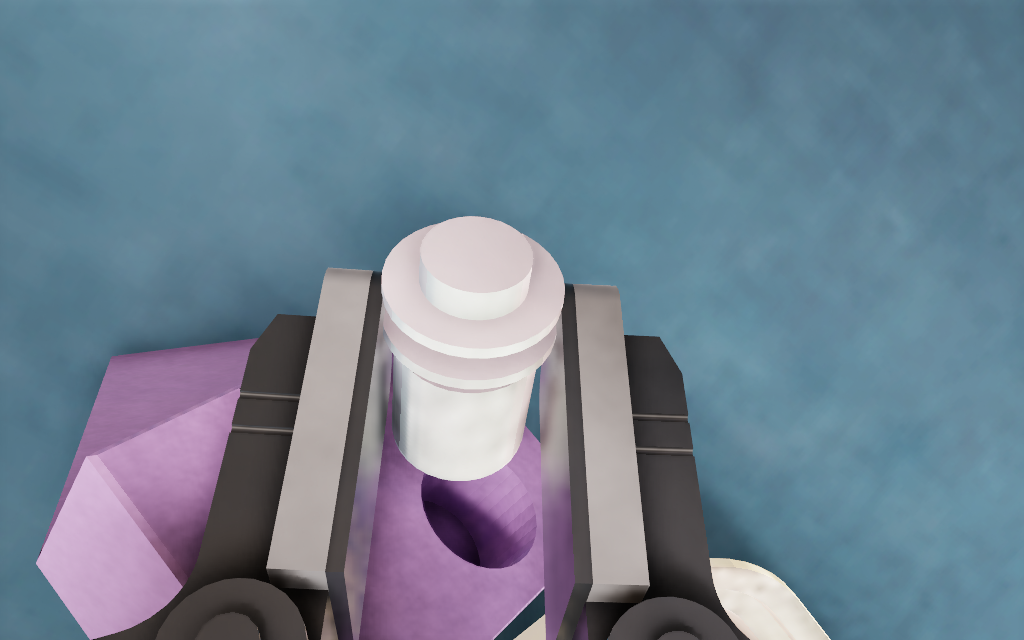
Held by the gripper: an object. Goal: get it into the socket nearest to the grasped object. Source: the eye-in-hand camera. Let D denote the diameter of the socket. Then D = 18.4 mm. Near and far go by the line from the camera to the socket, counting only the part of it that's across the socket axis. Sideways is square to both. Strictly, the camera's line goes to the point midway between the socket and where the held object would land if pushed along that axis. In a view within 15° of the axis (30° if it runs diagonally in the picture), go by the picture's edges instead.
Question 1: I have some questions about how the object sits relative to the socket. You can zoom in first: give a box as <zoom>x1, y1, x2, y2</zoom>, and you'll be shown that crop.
<zoom>210, 70, 780, 640</zoom>
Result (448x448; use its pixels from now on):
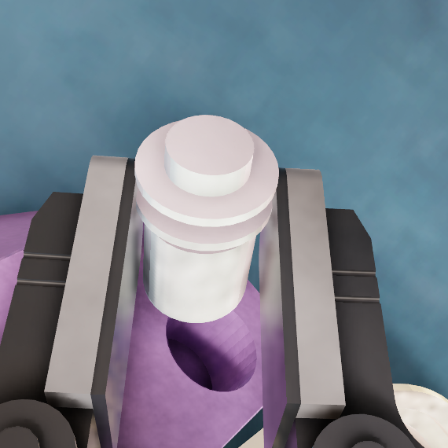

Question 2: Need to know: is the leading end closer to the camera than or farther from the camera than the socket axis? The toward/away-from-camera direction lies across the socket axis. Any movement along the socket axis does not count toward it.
closer

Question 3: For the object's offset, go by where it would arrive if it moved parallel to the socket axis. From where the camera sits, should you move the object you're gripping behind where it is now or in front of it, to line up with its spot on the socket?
Behind

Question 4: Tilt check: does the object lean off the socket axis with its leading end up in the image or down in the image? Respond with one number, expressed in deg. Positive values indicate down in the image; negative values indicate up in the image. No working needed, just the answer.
21

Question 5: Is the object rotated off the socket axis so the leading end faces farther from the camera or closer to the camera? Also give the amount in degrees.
15° farther

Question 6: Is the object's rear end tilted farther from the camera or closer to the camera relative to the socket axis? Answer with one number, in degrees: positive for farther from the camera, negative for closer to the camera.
-15

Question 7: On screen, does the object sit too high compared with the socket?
Yes

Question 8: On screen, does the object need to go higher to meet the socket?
No
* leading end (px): [194, 284]
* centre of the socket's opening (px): [212, 342]
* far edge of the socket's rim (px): [238, 315]
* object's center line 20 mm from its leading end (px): [203, 202]
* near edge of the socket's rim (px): [184, 372]
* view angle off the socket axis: 42°
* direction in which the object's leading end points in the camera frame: [-0.11, 0.69, 0.72]
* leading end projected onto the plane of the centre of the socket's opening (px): [166, 314]
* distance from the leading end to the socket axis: 9.7 mm
